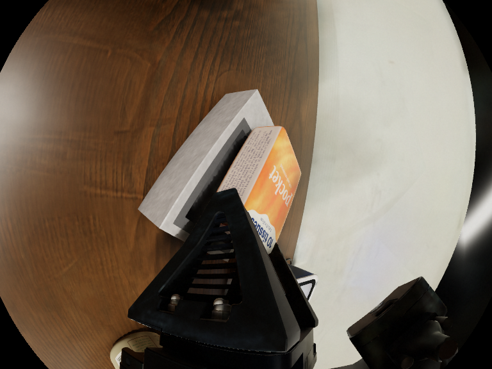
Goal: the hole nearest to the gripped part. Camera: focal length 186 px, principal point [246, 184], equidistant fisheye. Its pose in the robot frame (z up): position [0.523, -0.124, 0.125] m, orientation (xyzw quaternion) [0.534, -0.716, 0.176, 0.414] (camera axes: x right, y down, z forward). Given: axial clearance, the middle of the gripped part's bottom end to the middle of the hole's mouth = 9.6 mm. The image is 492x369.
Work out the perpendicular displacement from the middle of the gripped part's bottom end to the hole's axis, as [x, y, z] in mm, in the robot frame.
[-3.4, 1.6, 0.0]

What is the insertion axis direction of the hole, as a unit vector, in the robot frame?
[0.00, 0.00, -1.00]

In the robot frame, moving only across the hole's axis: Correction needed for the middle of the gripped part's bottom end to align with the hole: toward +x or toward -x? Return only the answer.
-x

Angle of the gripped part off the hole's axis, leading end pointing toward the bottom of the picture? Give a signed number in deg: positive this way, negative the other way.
+4
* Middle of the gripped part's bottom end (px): [246, 188]
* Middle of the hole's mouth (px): [235, 190]
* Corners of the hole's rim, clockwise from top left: [242, 128], [268, 173], [229, 245], [184, 217]
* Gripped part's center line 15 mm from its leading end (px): [263, 191]
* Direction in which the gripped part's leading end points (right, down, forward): [-0.81, -0.13, 0.58]
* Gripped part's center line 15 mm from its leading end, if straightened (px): [263, 192]
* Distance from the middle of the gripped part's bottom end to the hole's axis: 3.7 mm
